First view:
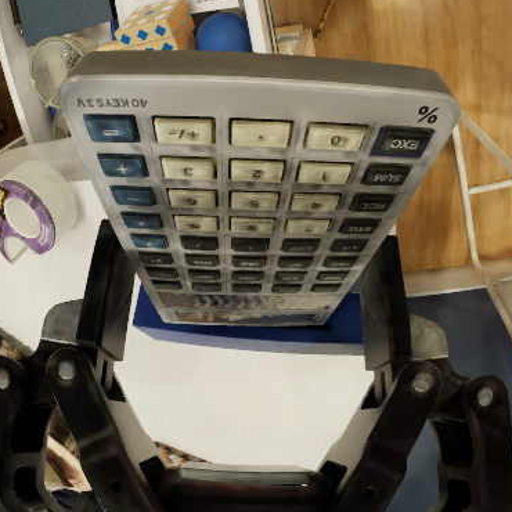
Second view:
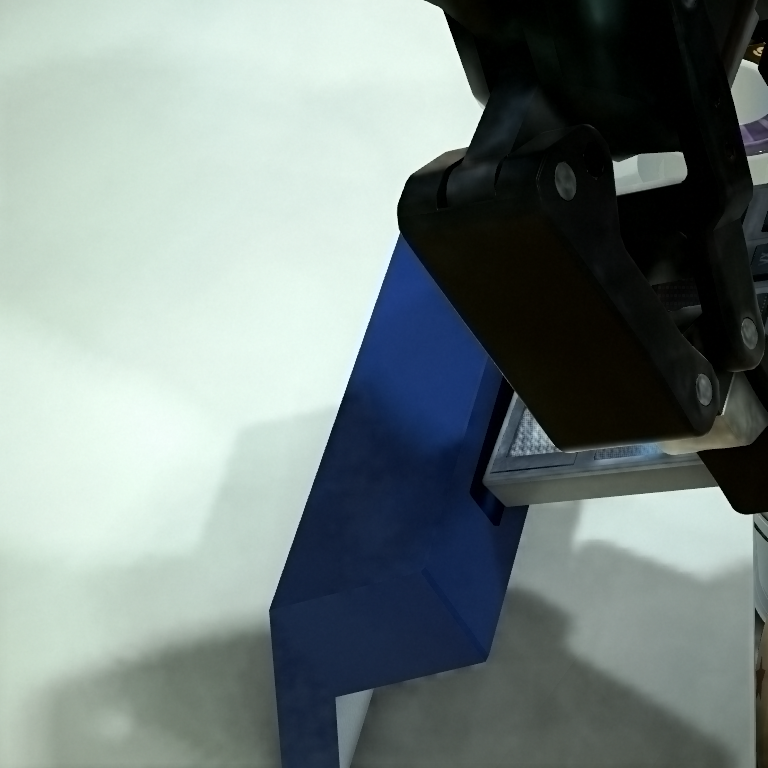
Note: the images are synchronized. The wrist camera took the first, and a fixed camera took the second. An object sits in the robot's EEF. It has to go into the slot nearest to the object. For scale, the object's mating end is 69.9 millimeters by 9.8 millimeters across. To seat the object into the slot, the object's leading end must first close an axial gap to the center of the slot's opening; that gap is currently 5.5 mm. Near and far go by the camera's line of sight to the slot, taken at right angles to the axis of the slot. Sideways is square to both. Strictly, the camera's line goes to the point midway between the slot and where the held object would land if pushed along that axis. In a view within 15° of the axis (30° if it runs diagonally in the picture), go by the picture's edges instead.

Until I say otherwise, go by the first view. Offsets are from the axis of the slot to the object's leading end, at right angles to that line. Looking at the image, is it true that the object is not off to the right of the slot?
Yes

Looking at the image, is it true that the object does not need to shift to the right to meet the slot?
No

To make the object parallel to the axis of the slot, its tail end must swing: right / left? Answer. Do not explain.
Left

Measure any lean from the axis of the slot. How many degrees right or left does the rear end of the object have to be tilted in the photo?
9° left.

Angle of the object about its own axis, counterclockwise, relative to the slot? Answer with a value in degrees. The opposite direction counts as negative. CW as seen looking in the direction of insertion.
6

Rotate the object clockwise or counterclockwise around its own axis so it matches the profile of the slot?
Clockwise
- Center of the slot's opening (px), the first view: [255, 314]
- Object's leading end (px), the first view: [243, 315]
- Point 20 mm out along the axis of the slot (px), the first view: [249, 302]
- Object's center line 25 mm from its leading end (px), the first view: [245, 298]
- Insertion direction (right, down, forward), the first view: [0.05, 0.57, 0.82]
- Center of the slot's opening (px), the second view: [518, 387]
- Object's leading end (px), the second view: [541, 358]
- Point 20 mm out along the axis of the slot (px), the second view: [608, 362]
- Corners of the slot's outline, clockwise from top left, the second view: [538, 253], [563, 292], [497, 533], [469, 492]
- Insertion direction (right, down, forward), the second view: [-0.84, 0.25, 0.48]
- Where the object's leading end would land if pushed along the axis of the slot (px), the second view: [517, 365]
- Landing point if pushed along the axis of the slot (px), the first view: [245, 319]

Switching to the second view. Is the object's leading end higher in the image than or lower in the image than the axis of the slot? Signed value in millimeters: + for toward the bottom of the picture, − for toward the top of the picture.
-4.3

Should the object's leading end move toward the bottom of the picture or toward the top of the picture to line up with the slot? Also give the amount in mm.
4.3 mm down
